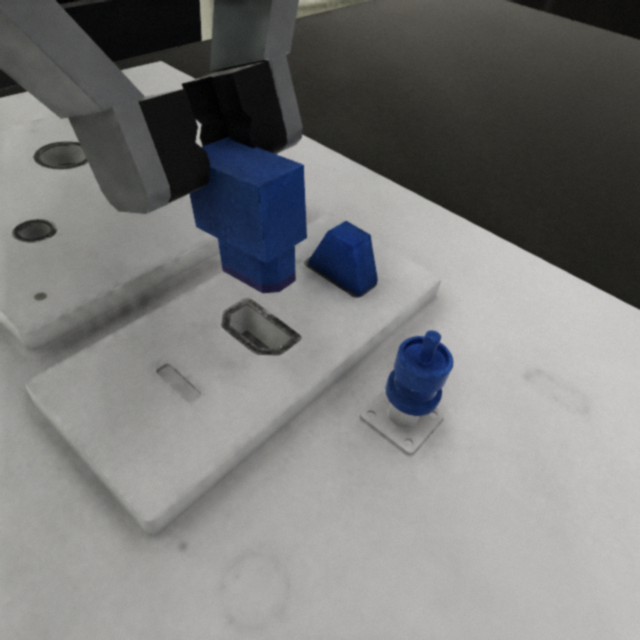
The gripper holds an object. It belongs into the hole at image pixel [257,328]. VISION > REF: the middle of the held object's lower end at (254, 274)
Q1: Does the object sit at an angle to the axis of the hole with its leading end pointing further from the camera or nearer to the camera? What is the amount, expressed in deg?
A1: nearer, 5°
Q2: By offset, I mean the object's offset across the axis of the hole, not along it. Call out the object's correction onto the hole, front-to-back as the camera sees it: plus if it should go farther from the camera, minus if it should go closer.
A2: +12.3 mm
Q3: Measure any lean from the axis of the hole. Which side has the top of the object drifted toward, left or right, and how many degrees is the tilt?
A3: Left, 6°
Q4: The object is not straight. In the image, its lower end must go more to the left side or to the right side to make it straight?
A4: left
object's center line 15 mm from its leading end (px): (249, 215)
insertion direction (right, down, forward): [-0.11, 0.70, 0.71]
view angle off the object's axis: 54°
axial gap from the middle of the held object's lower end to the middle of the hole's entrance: 30.8 mm
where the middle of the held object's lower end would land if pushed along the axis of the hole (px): (252, 361)
